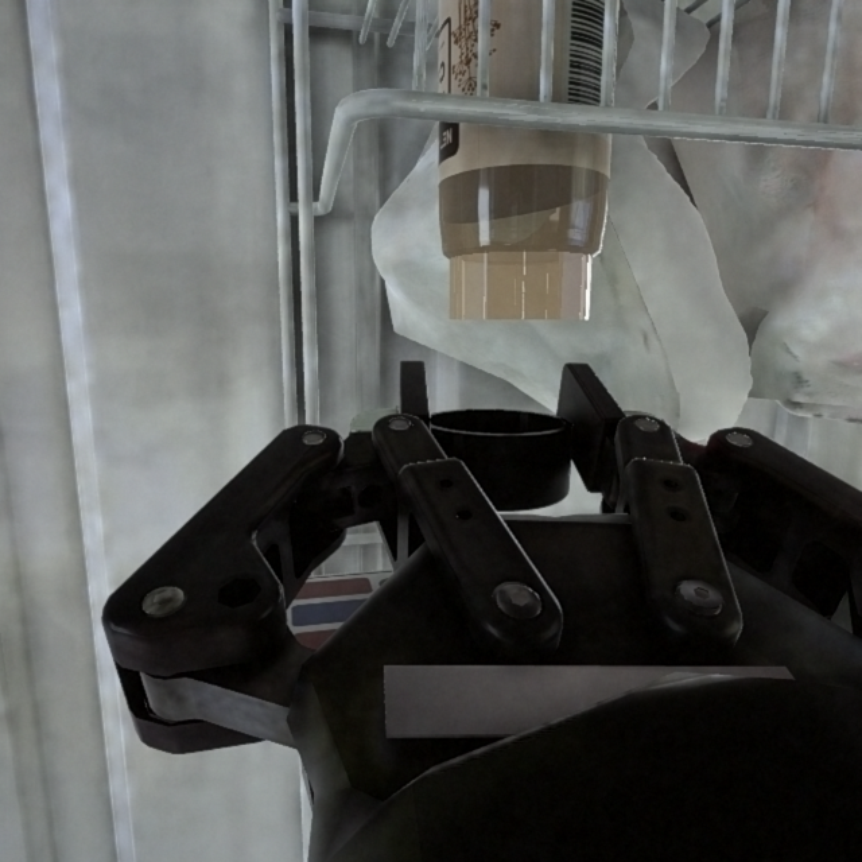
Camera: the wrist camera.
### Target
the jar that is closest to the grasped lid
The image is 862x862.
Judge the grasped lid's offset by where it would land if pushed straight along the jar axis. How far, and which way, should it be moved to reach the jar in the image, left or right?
5 mm right
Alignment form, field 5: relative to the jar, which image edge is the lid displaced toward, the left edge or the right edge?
Left edge
